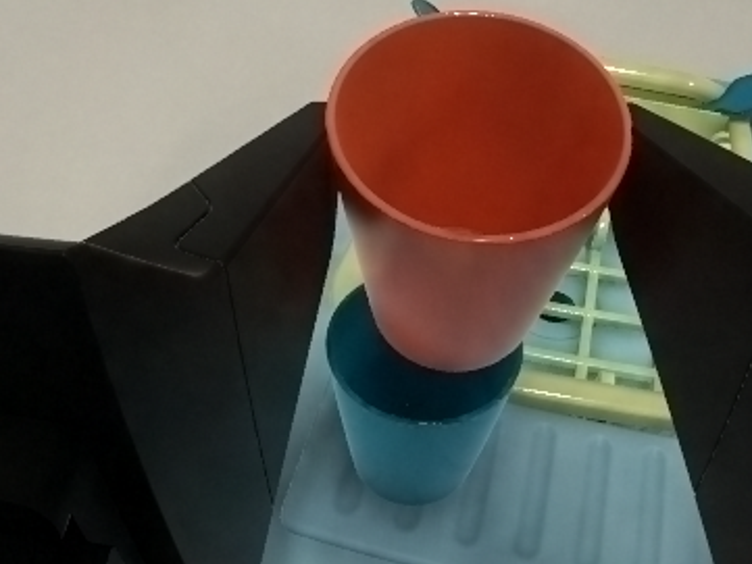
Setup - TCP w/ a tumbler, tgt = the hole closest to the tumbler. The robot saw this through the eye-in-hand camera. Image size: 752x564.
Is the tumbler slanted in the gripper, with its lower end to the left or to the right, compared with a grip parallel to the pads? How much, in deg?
Left, 1 degree

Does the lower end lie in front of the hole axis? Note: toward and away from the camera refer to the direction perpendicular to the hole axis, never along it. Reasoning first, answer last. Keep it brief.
Lower end at (453, 298), hole at (425, 340)
Gap along the axis ≈ 17.6 mm
Pushed straight in, it lands at (446, 350)
Its miss has a component of 7.4 px toward the viewer
Scale that way ≈ 3.91 px/mm
Offset = 7.4 / 3.91 = 1.9 mm
So: Yes

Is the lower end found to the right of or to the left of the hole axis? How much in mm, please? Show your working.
Lower end at (453, 298), hole at (425, 340)
Gap along the axis ≈ 17.6 mm
Pushed straight in, it lands at (446, 350)
Its miss has a component of 22.0 px to the right
Scale that way ≈ 4.9 px/mm
Offset = 22.0 / 4.9 = 4.5 mm
So: Right, 4.5 mm

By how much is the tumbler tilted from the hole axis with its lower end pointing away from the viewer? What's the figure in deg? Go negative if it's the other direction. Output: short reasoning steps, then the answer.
If it were straight, the tumbler would be seen about 39° from end-on
It's seen about 28° from end-on
Its back end leans 39 - 28 = 11° toward the viewer, so its lower end points away from the viewer
So: +11

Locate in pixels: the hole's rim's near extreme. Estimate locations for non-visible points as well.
(414, 420)

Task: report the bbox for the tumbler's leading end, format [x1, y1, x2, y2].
[370, 229, 535, 373]

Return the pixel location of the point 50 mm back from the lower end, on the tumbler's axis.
(479, 125)

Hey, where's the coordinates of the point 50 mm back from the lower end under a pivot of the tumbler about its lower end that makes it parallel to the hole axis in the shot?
(481, 79)
